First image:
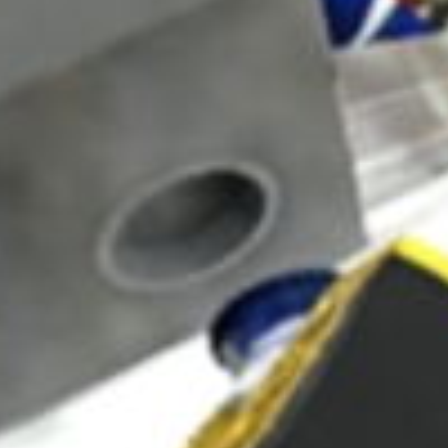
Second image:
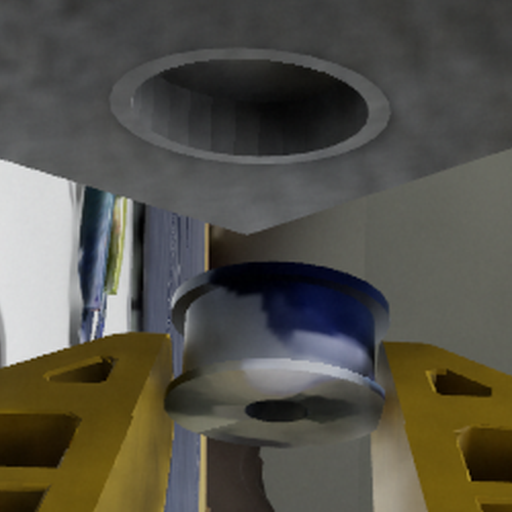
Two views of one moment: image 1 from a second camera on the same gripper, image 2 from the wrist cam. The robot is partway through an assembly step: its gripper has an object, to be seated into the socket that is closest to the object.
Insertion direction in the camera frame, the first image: [-0.44, -0.60, 0.67]
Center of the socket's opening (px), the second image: [251, 112]
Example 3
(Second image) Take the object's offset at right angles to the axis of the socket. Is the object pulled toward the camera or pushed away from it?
pushed
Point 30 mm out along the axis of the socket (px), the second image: [242, 405]
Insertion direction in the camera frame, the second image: [0.01, -0.97, 0.22]
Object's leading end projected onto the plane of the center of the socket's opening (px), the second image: [285, 131]
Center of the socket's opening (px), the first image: [190, 229]
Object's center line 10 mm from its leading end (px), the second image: [277, 403]
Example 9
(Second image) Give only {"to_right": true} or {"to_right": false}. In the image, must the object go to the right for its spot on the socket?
{"to_right": false}
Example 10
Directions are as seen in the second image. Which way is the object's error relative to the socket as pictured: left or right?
Right
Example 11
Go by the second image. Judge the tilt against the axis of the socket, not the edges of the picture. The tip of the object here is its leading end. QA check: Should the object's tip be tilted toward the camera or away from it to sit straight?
The tip should be tilted 10° toward the camera.
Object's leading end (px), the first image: [288, 322]
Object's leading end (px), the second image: [281, 311]
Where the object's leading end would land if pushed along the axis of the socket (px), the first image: [228, 215]
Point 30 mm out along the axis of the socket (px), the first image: [283, 404]
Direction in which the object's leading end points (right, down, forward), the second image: [0.01, -0.92, 0.39]
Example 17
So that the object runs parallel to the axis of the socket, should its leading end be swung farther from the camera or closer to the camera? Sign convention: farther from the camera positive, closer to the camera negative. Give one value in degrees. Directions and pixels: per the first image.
-7
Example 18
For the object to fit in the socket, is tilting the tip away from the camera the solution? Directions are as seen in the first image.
No
